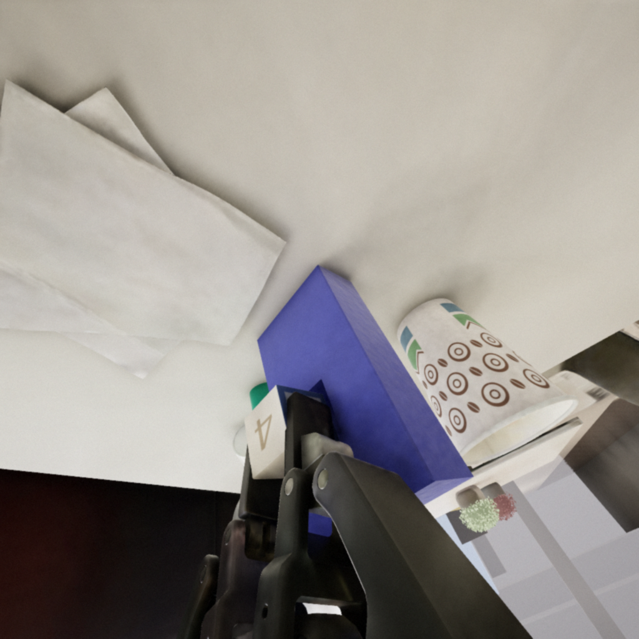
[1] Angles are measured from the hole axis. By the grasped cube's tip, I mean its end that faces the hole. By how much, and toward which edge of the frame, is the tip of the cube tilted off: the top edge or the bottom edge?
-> 1.5° toward the bottom edge
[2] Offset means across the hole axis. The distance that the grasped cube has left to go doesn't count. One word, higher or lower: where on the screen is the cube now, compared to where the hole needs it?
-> lower
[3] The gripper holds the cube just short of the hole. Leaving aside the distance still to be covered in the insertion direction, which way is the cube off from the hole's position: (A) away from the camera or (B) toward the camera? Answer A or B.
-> B
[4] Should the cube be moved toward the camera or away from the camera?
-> away from the camera
